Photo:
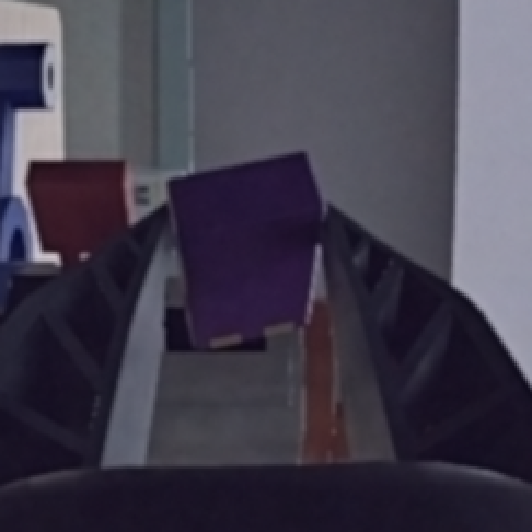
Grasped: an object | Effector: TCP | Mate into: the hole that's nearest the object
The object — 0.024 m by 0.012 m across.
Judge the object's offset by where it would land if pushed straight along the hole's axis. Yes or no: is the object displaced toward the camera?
Yes
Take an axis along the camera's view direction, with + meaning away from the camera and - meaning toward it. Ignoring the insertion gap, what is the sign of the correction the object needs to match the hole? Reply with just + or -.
+
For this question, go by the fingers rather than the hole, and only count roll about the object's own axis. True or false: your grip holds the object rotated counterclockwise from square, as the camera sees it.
True
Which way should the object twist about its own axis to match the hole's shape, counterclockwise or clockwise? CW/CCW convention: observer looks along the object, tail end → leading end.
clockwise
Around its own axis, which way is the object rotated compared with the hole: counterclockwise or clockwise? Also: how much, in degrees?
counterclockwise, 13.2°
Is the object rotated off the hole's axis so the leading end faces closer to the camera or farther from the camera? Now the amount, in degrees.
farther, 12.5°
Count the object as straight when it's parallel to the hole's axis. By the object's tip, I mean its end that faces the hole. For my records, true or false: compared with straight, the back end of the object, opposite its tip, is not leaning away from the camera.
True
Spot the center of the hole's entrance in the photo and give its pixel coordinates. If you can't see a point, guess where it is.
(212, 329)
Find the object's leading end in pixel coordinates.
(245, 314)
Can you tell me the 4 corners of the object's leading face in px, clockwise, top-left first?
(182, 301), (294, 276), (309, 327), (194, 353)
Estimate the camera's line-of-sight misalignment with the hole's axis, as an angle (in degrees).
34.8°
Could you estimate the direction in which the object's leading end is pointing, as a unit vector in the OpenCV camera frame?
[-0.01, 0.57, 0.82]
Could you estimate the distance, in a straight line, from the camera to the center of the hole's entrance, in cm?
20.7 cm
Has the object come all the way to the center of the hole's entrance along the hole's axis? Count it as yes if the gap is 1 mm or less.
no
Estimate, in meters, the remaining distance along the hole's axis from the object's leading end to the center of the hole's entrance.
0.022 m
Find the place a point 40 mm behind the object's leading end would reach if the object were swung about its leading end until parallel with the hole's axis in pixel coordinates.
(246, 178)
